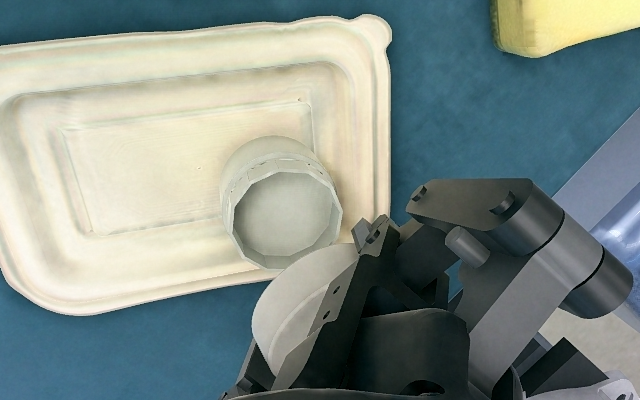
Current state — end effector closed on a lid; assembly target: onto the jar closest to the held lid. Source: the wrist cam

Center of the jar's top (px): [287, 222]
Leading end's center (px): [318, 299]
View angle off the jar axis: 27°
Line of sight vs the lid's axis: 56°
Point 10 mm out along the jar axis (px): [291, 233]
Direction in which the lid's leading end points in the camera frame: [-0.48, -0.55, 0.69]
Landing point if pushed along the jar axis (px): [303, 260]

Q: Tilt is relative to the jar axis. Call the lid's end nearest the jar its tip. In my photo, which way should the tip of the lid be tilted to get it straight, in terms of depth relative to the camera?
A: Away from the camera

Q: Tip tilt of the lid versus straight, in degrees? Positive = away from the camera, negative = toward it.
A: -18°

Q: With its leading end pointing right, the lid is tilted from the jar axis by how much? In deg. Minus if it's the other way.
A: -11

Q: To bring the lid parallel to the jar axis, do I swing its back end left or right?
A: Left

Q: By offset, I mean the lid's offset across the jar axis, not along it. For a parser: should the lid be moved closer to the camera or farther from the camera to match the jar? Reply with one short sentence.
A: It should be moved closer to the camera.

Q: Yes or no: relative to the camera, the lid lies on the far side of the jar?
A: Yes
